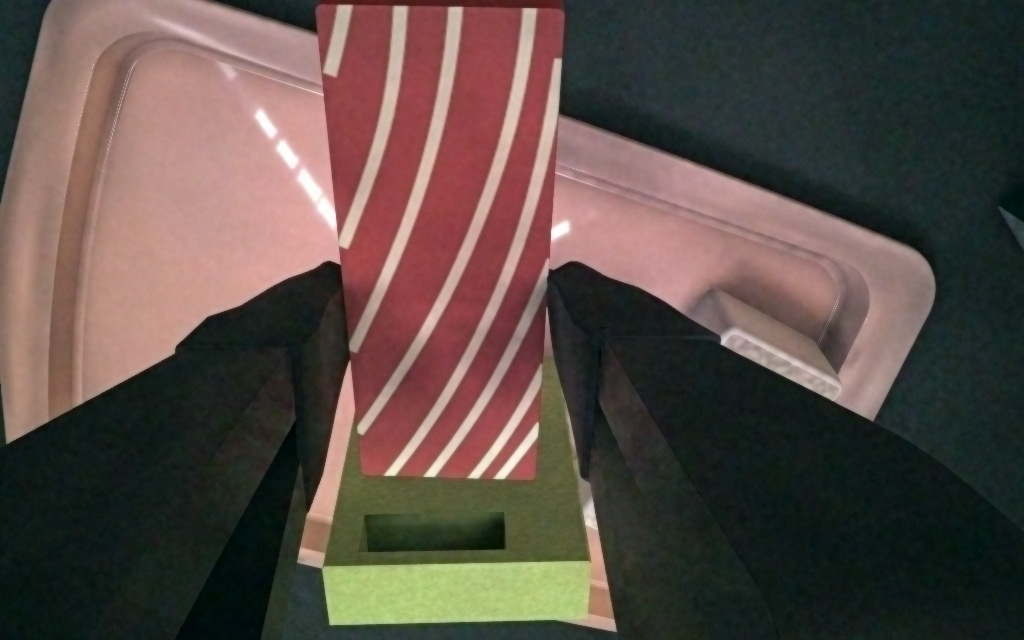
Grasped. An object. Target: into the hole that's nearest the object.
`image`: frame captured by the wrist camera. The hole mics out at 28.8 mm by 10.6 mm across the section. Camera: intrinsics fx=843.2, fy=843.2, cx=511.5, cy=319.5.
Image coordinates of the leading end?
(450, 458)
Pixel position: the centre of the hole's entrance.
(433, 531)
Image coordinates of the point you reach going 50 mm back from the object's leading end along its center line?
(446, 177)
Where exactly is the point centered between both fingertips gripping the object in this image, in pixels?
(446, 277)
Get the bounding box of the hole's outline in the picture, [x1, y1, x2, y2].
[358, 511, 506, 552]
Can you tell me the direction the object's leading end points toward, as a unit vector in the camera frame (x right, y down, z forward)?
[-0.03, 0.81, 0.58]
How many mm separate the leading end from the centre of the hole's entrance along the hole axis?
33 mm
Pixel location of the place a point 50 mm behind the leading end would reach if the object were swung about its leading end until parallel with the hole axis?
(441, 161)
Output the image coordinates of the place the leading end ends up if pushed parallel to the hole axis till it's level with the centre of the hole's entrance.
(454, 604)
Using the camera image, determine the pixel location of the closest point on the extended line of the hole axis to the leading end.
(427, 393)
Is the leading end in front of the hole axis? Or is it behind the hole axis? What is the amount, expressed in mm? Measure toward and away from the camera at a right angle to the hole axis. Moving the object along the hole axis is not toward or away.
In front, 19 mm
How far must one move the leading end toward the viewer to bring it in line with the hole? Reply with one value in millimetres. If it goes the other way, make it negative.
-19
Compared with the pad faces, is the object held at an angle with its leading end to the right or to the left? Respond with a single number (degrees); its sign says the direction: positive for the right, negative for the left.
-0.4
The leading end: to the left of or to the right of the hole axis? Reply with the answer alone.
Right
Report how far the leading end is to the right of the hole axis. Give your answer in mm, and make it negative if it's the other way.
4
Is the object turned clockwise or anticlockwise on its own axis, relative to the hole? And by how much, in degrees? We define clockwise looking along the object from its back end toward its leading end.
Clockwise, 1.6°
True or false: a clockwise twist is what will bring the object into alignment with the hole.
False
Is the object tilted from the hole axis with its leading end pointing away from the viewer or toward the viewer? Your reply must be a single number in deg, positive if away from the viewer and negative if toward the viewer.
6.1
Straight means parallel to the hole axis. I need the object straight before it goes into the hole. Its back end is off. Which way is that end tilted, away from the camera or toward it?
Toward the camera.
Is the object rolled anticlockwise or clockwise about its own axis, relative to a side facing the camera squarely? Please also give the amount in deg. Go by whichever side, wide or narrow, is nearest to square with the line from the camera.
Clockwise, 3.4°
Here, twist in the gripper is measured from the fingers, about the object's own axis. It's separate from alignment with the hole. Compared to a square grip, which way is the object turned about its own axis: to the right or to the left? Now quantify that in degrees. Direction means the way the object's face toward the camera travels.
Left, 2.1°
